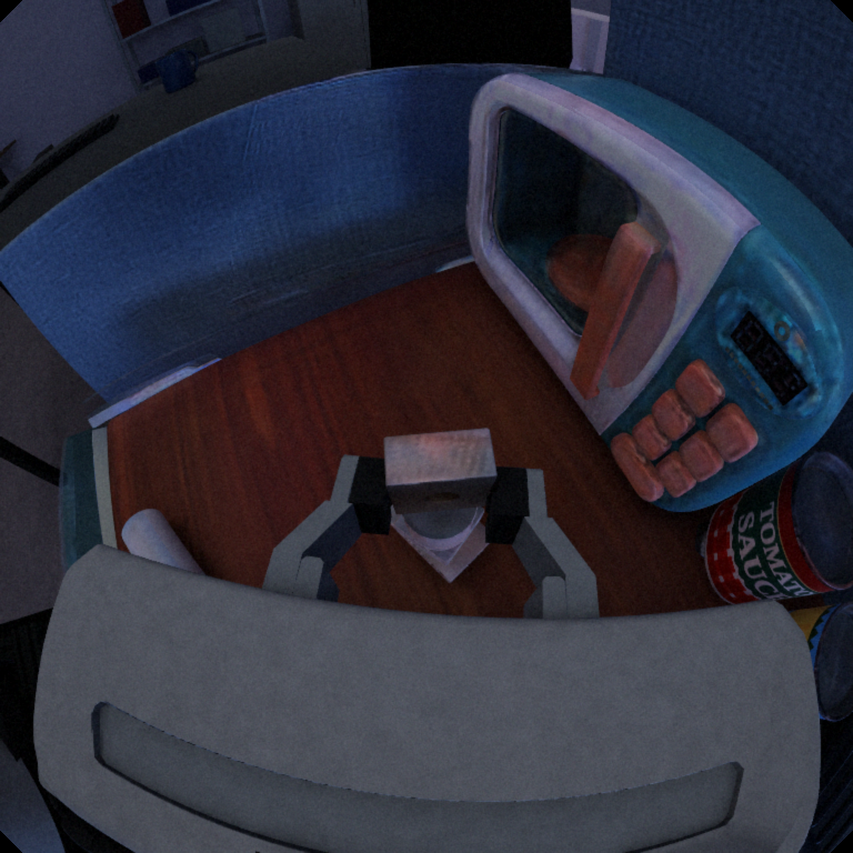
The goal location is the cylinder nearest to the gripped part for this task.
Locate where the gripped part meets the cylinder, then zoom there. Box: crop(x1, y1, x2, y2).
crop(390, 450, 530, 590)
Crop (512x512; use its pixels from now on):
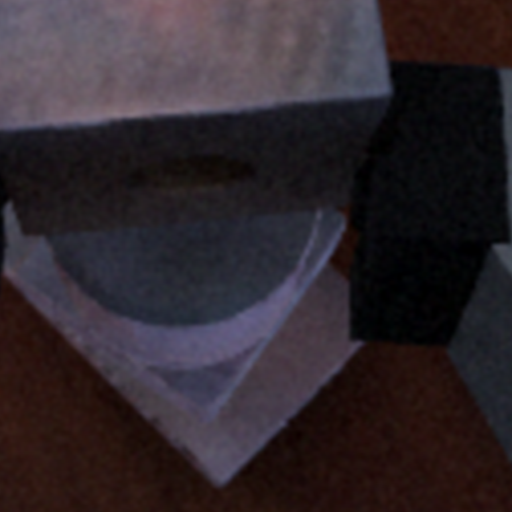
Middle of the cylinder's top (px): (179, 189)
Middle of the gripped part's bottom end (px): (178, 148)
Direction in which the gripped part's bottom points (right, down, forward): [0.02, 0.46, 0.89]

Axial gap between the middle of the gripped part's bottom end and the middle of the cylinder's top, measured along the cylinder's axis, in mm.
Can't tell exactly from nearly end-on: roughly 7 to 23 mm. A side view would settle it.
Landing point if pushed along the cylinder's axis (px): (179, 193)
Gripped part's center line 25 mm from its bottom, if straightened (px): (176, 55)

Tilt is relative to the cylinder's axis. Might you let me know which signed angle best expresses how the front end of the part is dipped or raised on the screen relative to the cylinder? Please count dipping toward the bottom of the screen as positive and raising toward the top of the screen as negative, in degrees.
+2°

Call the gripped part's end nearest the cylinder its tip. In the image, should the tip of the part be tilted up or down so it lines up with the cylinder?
up

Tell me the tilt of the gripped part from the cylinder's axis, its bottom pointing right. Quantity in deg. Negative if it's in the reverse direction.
-1

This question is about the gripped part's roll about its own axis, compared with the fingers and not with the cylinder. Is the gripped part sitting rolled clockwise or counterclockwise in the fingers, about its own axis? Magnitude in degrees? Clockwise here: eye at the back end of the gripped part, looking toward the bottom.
Counterclockwise, 10 deg

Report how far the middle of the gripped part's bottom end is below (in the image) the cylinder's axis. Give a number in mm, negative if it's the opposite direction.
+0.5

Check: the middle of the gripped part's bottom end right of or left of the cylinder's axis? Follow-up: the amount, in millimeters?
0.0 mm
